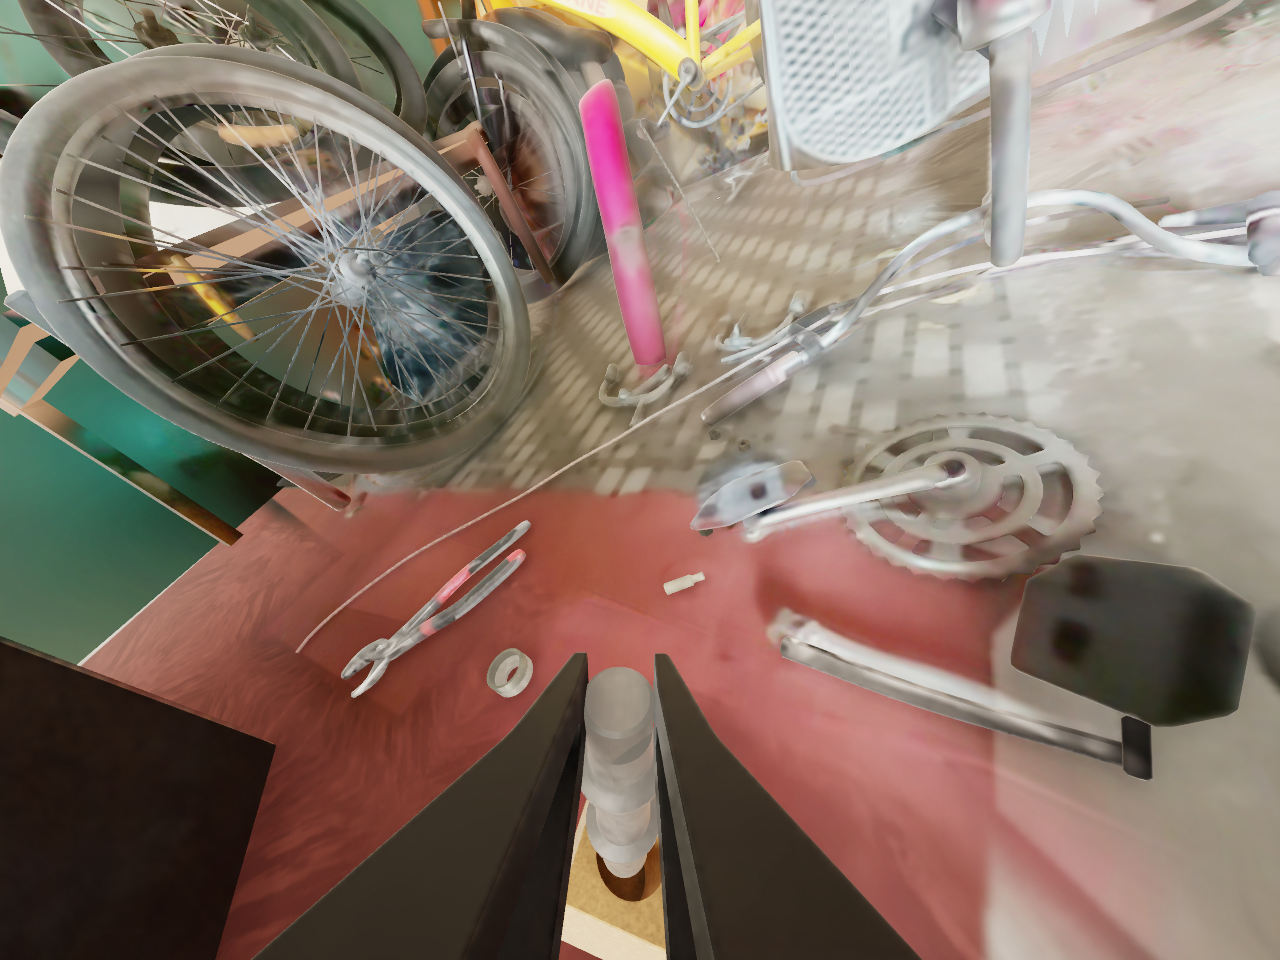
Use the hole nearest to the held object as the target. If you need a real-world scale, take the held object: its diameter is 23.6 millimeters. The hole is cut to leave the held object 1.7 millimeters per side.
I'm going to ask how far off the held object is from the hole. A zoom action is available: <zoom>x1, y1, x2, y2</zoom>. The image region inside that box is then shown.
<zoom>540, 700, 800, 960</zoom>
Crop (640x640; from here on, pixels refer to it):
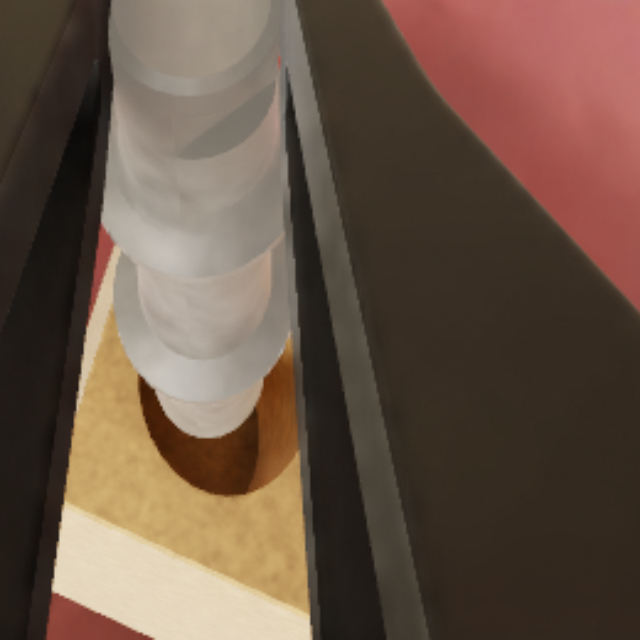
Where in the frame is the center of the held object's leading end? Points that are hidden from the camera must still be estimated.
(209, 367)
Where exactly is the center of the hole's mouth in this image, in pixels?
(227, 373)
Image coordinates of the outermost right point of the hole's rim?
(314, 379)
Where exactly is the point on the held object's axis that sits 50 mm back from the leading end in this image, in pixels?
(203, 233)
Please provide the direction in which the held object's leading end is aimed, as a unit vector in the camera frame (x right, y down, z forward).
[-0.01, 0.81, 0.59]
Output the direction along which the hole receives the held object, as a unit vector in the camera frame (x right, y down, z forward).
[-0.23, 0.77, 0.59]
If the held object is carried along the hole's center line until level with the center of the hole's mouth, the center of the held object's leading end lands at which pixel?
(201, 377)
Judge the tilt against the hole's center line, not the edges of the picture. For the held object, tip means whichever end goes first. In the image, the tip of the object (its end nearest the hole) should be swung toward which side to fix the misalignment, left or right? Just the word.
left
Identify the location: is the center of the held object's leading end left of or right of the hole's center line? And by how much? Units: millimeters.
Left, 4 mm
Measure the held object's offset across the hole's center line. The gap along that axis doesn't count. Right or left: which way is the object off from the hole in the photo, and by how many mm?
Left, 4 mm
